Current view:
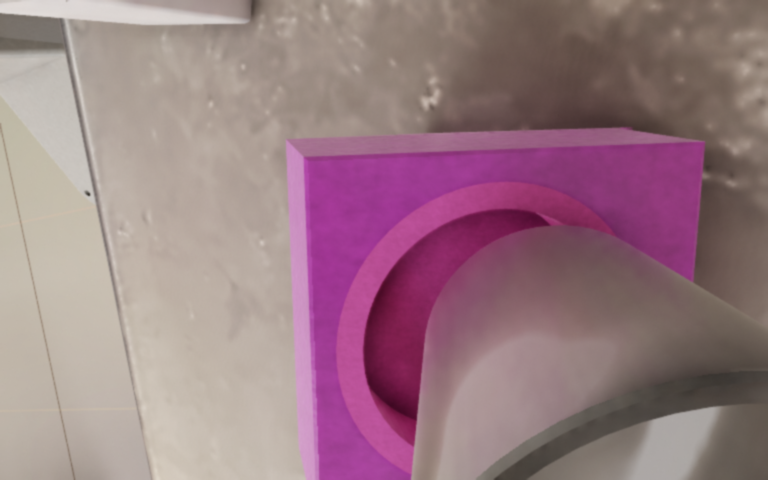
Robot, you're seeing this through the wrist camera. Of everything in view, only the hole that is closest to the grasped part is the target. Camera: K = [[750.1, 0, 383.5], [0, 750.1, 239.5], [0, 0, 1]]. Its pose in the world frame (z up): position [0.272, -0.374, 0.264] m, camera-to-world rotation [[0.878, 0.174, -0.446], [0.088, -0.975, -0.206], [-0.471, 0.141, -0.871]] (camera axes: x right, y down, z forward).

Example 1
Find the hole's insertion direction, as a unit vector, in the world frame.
[-0.65, 0.00, -0.76]

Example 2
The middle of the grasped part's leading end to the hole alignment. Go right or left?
Left

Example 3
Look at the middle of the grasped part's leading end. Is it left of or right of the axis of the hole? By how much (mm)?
Right, 10 mm

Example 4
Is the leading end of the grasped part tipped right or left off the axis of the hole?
Right

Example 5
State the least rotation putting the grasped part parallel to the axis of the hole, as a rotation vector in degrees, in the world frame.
[-4, 12, 3]

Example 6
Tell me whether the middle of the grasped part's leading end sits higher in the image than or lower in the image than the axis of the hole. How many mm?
Higher, 3 mm

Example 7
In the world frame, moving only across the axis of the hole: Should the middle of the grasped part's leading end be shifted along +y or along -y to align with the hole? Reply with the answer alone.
-y

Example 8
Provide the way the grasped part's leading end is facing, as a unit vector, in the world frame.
[-0.48, 0.09, -0.87]

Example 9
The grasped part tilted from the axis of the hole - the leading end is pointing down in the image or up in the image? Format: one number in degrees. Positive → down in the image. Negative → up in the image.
-4

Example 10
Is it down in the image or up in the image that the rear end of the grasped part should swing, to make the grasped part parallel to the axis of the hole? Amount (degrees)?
Up, 4 degrees

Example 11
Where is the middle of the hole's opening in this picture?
(495, 341)

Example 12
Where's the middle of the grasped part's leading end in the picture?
(547, 339)

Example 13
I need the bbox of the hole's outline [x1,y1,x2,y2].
[363, 208, 618, 464]

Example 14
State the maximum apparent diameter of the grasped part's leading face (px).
242 px

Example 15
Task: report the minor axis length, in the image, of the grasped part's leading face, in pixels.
216 px

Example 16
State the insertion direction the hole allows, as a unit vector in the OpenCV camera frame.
[-0.22, -0.22, 0.95]

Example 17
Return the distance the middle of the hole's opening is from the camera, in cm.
19.2 cm

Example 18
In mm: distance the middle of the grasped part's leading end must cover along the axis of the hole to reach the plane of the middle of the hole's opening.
9 mm

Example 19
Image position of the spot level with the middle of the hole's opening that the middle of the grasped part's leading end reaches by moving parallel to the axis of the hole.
(532, 326)
